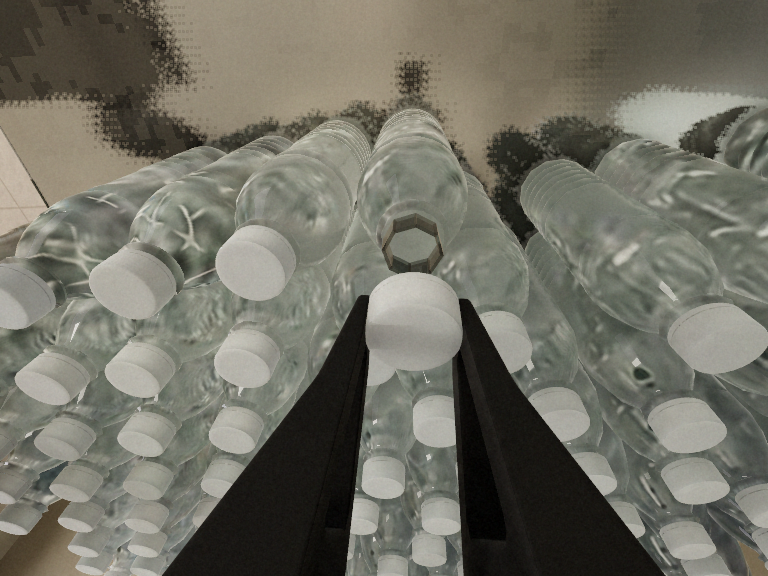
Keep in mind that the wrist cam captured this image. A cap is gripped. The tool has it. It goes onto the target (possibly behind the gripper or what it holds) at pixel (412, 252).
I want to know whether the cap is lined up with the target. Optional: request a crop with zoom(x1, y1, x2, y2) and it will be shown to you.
zoom(360, 180, 550, 370)
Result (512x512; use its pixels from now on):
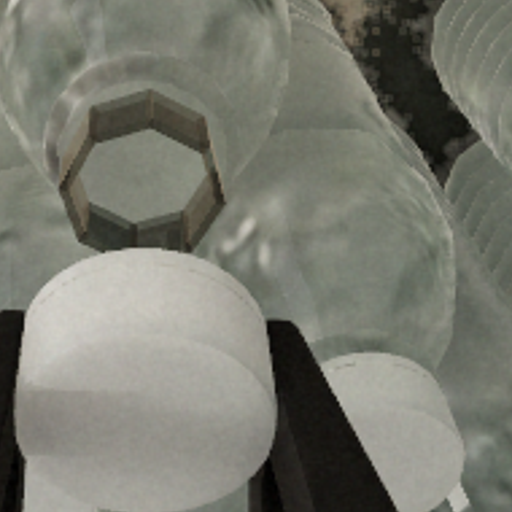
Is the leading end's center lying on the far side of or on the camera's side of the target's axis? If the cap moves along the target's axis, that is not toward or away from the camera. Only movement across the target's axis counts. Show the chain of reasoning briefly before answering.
Leading end at [142, 344], target at [141, 195]
Gap along the axis ≈ 27.1 mm
Pushed straight on, it lands at [141, 229]
Its miss has a component of 33.1 px away from the camera
Scale that way ≈ 6.29 px/mm
Offset = 33.1 / 6.29 = 5.3 mm
So: Far side
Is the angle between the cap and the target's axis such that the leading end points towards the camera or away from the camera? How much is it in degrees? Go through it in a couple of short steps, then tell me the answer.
If it were straight, the cap would be seen about 37° from end-on
It's seen about 42° from end-on
Its rear end leans 42 - 37 = 5° away from the camera, so its leading end points towards the camera
So: 5° towards
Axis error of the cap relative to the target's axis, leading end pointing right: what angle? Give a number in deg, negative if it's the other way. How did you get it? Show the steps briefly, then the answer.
Leading end at [142, 344]
10 mm back along its center line: [143, 405]
If it were straight, that would be at [143, 400]
The difference has a component of 0.4 px left
At about 9.29 px/mm, that's 0.4 / 9.29 = 0.0 mm
Its rear end leans asin(0.0 / 10) = 0° that way
So: 0
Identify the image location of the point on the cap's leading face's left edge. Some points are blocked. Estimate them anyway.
[21, 344]
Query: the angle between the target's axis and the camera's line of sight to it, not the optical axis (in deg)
28
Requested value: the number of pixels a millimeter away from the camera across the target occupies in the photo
6.4
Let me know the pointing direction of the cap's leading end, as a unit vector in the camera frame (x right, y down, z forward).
[0.06, -0.62, 0.78]
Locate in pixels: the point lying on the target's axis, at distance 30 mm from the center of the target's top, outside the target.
[143, 321]
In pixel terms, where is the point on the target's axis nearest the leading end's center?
[143, 307]
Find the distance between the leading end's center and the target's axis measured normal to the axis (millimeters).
5.3
